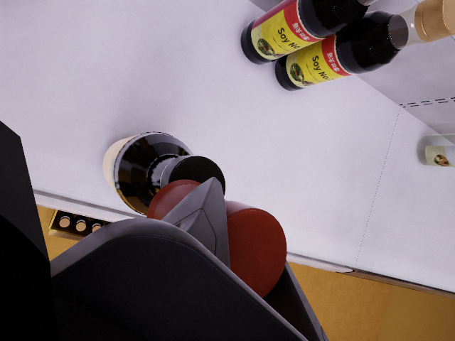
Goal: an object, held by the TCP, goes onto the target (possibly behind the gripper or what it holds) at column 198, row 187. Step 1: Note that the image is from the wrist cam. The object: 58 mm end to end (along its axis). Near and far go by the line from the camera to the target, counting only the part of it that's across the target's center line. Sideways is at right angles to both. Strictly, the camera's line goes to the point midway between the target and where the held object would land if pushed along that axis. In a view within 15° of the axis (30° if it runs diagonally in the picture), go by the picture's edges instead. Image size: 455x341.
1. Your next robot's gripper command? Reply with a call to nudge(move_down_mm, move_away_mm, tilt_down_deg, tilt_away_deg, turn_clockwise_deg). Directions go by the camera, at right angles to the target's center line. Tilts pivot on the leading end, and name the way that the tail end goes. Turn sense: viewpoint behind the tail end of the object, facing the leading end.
nudge(-16.8, 2.2, 0, -4, 0)
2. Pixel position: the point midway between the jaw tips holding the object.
(232, 215)
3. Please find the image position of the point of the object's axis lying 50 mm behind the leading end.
(238, 252)
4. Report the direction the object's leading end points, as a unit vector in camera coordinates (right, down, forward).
[-0.50, -0.10, 0.86]
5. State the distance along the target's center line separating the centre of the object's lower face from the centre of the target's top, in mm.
8 mm
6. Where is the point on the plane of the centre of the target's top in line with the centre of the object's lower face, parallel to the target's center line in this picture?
(179, 214)
